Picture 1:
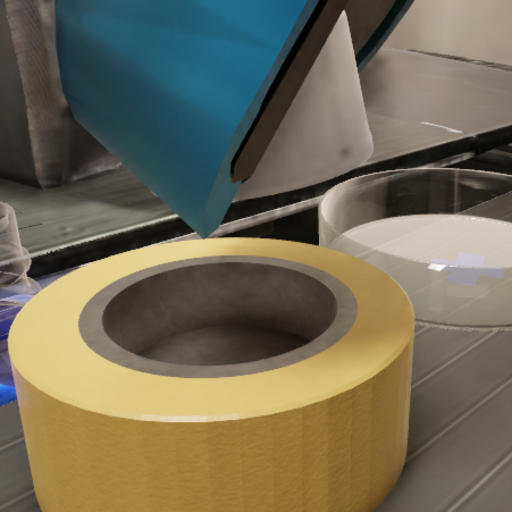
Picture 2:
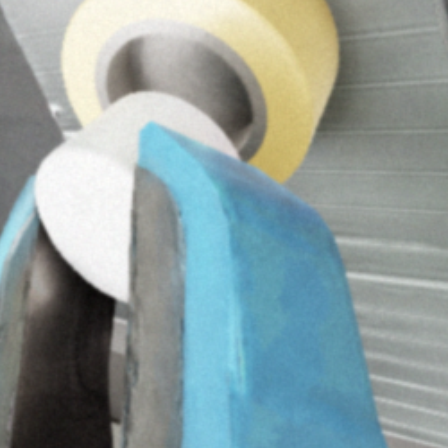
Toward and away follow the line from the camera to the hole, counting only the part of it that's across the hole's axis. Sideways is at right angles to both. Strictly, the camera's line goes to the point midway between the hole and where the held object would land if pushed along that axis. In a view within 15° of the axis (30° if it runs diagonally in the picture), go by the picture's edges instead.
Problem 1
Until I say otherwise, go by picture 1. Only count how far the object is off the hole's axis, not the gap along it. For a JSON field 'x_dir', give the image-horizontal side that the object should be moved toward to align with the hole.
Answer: left
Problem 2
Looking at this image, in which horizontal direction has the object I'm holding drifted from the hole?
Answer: To the right.
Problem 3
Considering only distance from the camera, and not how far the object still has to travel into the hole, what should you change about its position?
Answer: Move it closer to the camera
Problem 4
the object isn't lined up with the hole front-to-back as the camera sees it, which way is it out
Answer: back, away from the camera
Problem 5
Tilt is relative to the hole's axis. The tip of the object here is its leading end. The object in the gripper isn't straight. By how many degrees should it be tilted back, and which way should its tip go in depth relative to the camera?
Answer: 3°, tip away from the camera
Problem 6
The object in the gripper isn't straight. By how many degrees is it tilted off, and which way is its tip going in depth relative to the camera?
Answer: 3°, tip toward the camera
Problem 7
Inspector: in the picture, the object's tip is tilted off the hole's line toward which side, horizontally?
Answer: Right
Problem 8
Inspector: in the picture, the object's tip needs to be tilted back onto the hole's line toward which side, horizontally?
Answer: Left
